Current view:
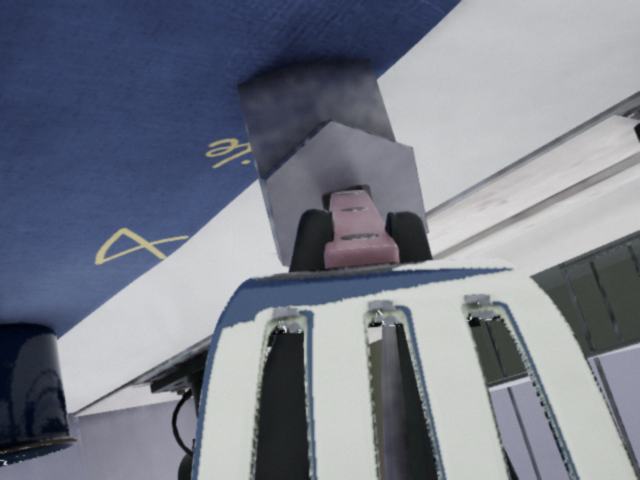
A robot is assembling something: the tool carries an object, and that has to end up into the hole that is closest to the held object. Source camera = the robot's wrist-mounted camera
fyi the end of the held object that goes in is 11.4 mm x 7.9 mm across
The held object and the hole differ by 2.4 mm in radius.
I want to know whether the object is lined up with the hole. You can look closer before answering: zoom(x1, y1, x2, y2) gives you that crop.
zoom(300, 160, 400, 260)
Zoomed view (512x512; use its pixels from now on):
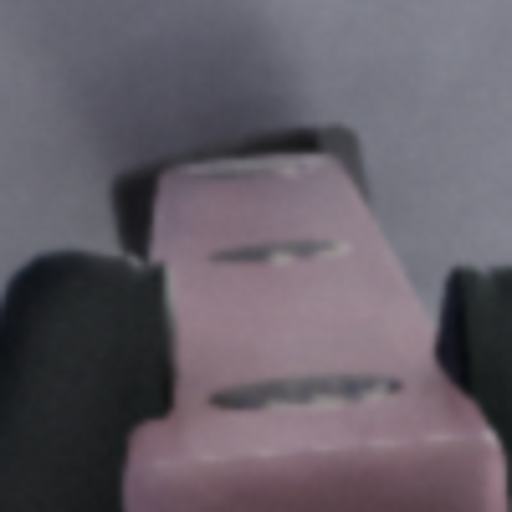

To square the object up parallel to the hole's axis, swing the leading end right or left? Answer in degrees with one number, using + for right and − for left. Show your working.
Leading end at (253, 215)
50 mm back along its center line: (270, 309)
If it were straight, that would be at (445, 283)
The difference has a component of 171.5 px left
At about 20.04 px/mm, that's 171.5 / 20.04 = 8.6 mm
Its tail end leans asin(8.6 / 50) = 10° that way, so its leading end points right
Final answer: -10

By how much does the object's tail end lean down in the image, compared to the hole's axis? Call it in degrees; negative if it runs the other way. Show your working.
Leading end at (253, 215)
50 mm back along its center line: (270, 309)
If it were straight, that would be at (445, 283)
The difference has a component of 25.0 px down in the image
At about 20.4 px/mm, that's 25.0 / 20.4 = 1.2 mm
Its tail end leans asin(1.2 / 50) = 1° that way, so its leading end points up in the image
Final answer: 1

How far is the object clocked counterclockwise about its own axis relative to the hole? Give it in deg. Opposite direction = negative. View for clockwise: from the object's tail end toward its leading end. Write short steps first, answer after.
Across its leading end, its midline runs from (187, 221) to (318, 209)
Matched to the hole, that would run from (188, 229) to (317, 202)
So it's rolled about 7° clockwise
Final answer: -7

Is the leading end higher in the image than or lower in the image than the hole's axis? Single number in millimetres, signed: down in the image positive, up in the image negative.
-1.6

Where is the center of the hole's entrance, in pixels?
(249, 240)

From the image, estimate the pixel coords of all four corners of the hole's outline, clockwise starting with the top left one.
(104, 169), (352, 113), (392, 309), (146, 366)

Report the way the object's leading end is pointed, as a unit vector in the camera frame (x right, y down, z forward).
[0.02, -0.14, 0.99]

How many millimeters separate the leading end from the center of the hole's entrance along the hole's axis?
Hard to tell when looking along the axis: probably 0 to 15 mm. A look from the side would help.

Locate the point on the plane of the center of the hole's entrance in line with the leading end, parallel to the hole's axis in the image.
(252, 215)

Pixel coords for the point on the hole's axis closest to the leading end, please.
(250, 240)
